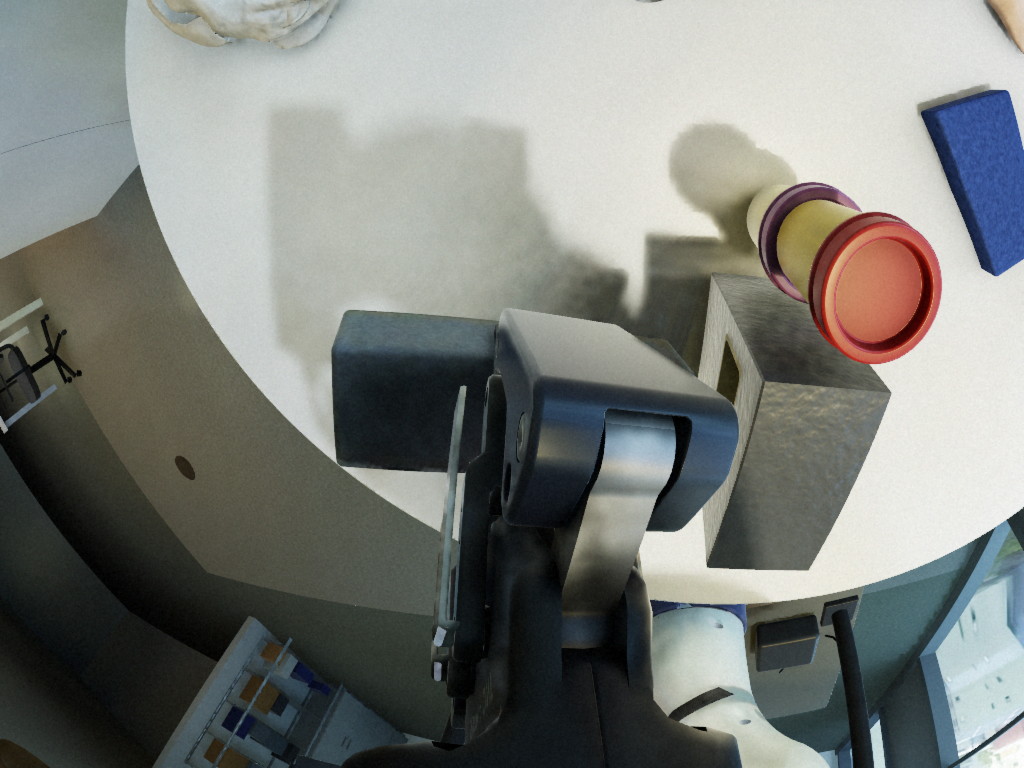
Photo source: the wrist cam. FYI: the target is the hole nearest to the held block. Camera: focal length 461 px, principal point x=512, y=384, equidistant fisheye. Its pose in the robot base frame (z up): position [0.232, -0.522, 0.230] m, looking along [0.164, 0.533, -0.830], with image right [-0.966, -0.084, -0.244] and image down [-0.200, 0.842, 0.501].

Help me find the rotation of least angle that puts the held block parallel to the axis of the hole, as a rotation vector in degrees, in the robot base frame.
[-3, 23, 13]

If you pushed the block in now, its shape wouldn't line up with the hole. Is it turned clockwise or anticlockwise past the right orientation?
It's turned clockwise past it.

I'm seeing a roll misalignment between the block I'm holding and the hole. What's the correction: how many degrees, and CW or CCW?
2.6° CCW

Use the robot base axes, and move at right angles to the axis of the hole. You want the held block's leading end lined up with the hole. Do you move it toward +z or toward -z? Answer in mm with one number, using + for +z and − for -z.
-0.1

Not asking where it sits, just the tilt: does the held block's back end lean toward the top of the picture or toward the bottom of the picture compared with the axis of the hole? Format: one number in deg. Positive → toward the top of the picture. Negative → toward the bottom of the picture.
-1.4

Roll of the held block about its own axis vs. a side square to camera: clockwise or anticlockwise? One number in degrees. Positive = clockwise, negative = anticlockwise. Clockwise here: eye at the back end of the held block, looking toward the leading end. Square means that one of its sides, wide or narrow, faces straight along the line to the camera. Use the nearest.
+35.8

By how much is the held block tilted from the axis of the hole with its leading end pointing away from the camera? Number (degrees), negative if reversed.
+26.8

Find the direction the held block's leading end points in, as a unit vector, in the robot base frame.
[-0.92, 0.09, -0.39]

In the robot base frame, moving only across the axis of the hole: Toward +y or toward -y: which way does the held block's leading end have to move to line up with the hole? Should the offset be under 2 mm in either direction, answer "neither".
neither
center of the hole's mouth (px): x=721, y=414
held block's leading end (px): x=661, y=408
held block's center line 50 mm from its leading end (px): x=545, y=401
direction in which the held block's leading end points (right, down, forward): [0.97, 0.06, 0.23]
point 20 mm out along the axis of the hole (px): x=674, y=410
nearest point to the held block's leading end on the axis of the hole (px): x=661, y=409
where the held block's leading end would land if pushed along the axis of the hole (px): x=721, y=412
